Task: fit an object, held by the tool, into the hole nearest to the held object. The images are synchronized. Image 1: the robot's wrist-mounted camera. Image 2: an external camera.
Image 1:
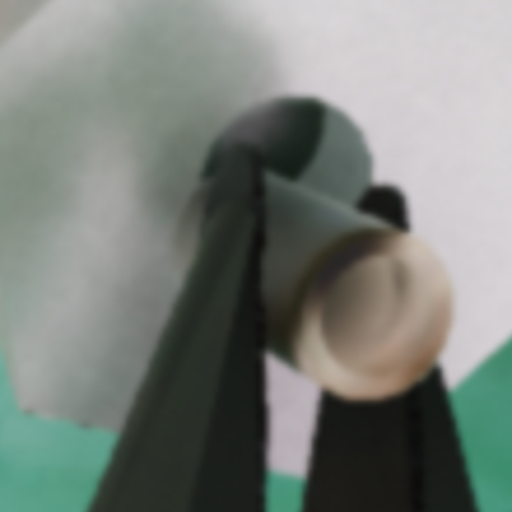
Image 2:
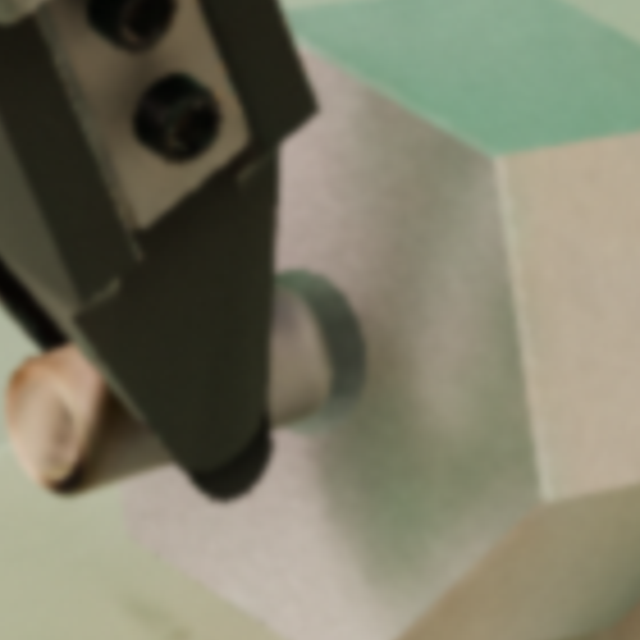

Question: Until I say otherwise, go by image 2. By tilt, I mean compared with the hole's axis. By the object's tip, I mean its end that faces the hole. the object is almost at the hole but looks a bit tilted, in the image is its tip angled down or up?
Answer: its tip is angled up.
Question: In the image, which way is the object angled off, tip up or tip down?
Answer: Tip up
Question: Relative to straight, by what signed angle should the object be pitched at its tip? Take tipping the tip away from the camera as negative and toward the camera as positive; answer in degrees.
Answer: -10°
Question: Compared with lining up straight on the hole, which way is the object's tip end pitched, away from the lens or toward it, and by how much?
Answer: Toward the lens, 10°
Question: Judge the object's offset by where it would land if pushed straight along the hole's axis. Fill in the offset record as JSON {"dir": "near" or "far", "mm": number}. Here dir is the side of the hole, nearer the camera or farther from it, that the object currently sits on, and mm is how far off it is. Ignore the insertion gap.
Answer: {"dir": "near", "mm": 5}
